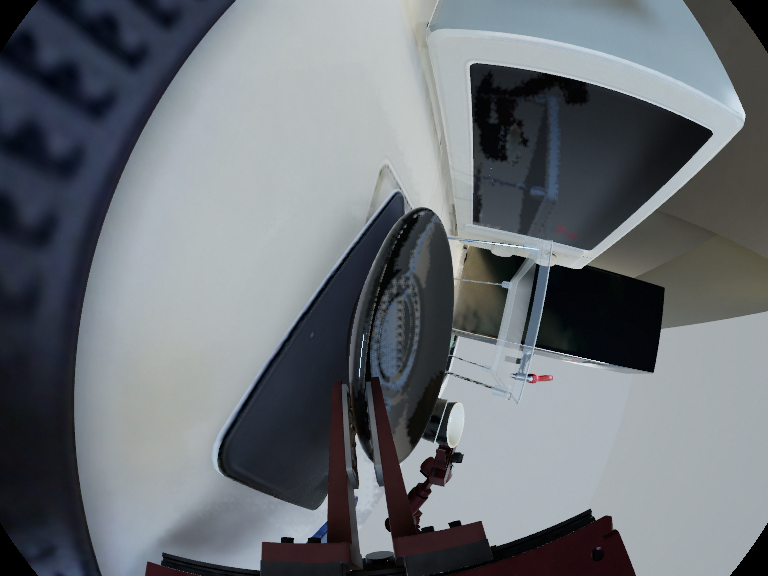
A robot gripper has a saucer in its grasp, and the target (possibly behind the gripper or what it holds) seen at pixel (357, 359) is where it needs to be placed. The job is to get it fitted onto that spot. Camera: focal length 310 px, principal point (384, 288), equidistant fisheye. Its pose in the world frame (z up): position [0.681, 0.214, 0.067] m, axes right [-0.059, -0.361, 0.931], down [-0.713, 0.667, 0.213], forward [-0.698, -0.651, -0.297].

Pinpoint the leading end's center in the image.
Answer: (382, 334)
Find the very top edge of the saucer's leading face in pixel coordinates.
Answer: (395, 270)
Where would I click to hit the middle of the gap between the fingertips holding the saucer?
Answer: (358, 396)
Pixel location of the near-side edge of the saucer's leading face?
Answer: (349, 321)
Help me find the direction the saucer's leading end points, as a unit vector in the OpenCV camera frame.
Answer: [-0.90, -0.08, 0.42]
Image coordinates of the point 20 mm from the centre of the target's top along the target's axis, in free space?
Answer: (387, 368)
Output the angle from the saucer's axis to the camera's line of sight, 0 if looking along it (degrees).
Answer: 65.9
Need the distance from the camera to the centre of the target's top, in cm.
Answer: 19.8 cm
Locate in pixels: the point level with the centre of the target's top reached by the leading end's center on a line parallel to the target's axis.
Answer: (365, 329)
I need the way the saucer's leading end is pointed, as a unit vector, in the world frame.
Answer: [-0.18, 0.00, -0.98]
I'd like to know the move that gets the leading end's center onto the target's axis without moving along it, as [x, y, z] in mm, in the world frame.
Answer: [-11.6, 15.8, 0.0]
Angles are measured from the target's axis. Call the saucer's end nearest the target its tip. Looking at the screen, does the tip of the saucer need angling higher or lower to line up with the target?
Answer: Higher
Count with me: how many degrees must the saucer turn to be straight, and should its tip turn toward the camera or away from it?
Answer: 9.0 degrees, toward the camera.
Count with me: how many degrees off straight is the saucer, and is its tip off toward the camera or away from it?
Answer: 9.0 degrees, away from the camera.
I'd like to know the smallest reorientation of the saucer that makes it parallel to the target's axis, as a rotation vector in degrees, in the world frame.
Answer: [0, -10, 0]
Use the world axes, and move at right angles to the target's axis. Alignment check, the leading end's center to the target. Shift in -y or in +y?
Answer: +y
